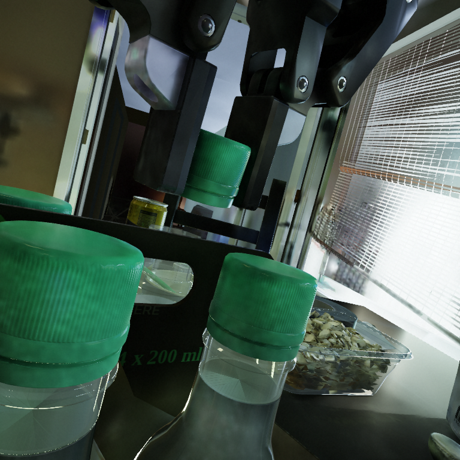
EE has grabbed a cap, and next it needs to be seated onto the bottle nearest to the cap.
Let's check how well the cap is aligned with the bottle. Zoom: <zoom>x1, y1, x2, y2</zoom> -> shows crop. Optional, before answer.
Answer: <zoom>80, 100, 300, 320</zoom>
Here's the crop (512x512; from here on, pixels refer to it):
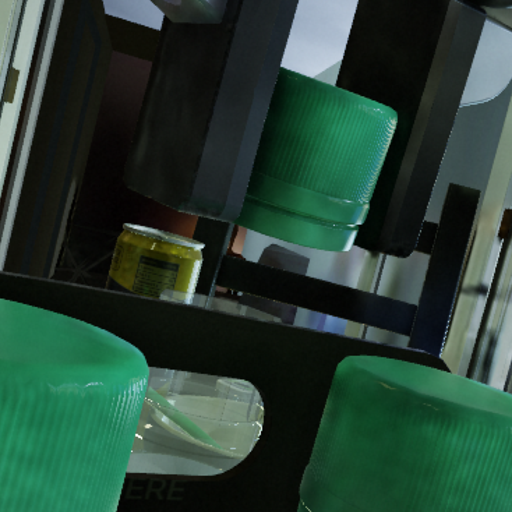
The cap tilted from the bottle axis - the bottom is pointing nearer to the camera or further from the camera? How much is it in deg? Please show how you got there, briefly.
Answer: If it were straight, the cap would be seen about 90° from end-on
It's seen about 81° from end-on
Its tail end leans 90 - 81 = 9° nearer to the camera, so its bottom points further from the camera
=> further, 9°
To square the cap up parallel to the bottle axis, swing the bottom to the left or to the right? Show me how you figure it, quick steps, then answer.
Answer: Bottom at (268, 220)
20 mm back along its center line: (313, 85)
If it were straight, that would be at (304, 83)
The difference has a component of 8.4 px to the right
At about 7.16 px/mm, that's 8.4 / 7.16 = 1.2 mm
Its tail end leans asin(1.2 / 20) = 3° that way, so its bottom points to the left
=> right
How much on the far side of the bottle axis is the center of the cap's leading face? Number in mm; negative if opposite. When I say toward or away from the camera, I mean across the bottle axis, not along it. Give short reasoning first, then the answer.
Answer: Bottom at (268, 220), bottle at (223, 306)
Gap along the axis ≈ 15.5 mm
Pushed straight on, it lands at (240, 323)
Its miss has a component of 11.7 px nearer to the camera
Scale that way ≈ 0.83 px/mm
Offset = 11.7 / 0.83 = 14.1 mm
=> -14.1
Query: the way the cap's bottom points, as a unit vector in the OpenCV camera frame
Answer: [-0.33, 0.92, 0.22]
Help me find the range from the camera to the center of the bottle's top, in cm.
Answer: 13.7 cm
